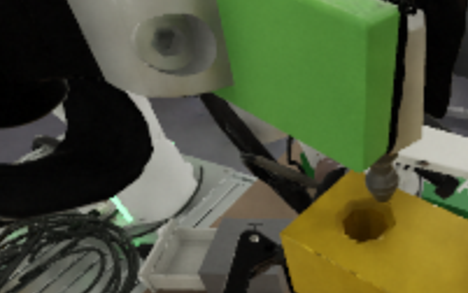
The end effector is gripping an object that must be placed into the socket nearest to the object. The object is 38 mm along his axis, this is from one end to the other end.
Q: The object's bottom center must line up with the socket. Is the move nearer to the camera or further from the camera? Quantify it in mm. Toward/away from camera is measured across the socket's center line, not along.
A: 5.1 mm nearer

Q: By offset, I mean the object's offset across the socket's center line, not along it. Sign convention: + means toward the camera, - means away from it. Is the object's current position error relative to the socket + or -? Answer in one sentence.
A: The error is -.

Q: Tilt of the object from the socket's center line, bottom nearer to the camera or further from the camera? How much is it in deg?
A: 3° nearer

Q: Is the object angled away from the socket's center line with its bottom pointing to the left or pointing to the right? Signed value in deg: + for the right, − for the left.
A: +3

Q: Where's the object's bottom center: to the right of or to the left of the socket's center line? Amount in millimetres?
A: 3.7 mm right

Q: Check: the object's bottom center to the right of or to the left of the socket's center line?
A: Right

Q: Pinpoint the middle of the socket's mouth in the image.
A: (365, 219)

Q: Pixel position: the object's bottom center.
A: (382, 197)

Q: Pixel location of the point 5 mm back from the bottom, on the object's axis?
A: (382, 179)

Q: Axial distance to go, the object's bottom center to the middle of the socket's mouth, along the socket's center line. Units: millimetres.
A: 1.4 mm

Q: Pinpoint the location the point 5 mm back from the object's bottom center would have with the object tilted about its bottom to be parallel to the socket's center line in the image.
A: (383, 180)

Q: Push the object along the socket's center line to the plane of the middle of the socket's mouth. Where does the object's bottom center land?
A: (382, 201)

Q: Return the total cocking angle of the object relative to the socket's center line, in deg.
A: 4

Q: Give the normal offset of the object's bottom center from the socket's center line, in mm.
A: 6.3
